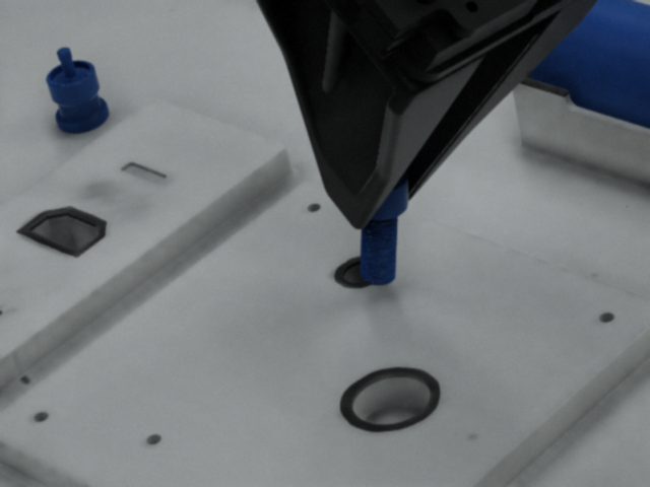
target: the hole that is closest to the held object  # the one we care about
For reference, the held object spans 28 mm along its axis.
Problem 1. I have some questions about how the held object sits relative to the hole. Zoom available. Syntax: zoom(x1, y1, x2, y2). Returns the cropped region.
zoom(300, 170, 490, 360)
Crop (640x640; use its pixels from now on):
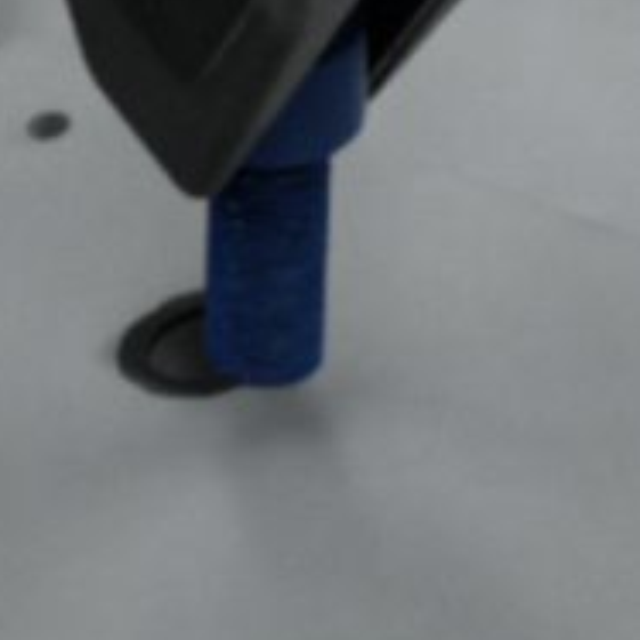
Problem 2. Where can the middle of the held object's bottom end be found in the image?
x=263, y=352
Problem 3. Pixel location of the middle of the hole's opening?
x=209, y=341
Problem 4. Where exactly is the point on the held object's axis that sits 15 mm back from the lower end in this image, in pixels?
x=260, y=177
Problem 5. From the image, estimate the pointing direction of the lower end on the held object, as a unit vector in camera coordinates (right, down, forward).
[0.03, 0.79, 0.62]
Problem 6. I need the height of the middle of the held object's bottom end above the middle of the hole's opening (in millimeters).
4.7 mm
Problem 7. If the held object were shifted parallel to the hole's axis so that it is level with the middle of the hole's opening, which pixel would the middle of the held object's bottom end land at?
x=276, y=408
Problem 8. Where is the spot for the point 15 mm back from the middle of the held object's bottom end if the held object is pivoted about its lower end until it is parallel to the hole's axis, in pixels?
x=222, y=172
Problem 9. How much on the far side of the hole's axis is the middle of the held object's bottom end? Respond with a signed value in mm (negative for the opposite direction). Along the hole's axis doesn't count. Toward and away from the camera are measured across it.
-9.5
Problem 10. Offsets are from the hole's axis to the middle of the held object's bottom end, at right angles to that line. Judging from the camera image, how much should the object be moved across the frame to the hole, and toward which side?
3.4 mm toward the left
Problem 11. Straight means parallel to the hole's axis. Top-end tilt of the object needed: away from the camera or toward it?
The top end needs tilting 4° away from the camera.
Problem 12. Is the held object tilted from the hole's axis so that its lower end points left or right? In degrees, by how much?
left, 9°
